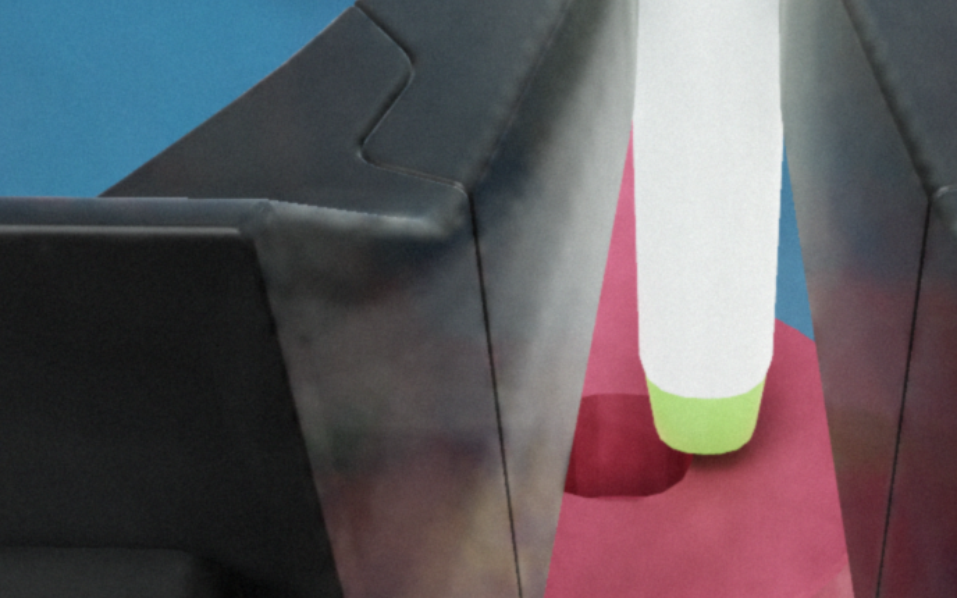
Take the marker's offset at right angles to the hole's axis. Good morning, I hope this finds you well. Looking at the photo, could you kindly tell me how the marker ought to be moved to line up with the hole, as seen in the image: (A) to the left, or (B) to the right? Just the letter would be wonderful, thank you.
A
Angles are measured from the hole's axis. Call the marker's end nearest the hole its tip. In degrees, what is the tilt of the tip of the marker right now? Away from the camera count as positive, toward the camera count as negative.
+9°
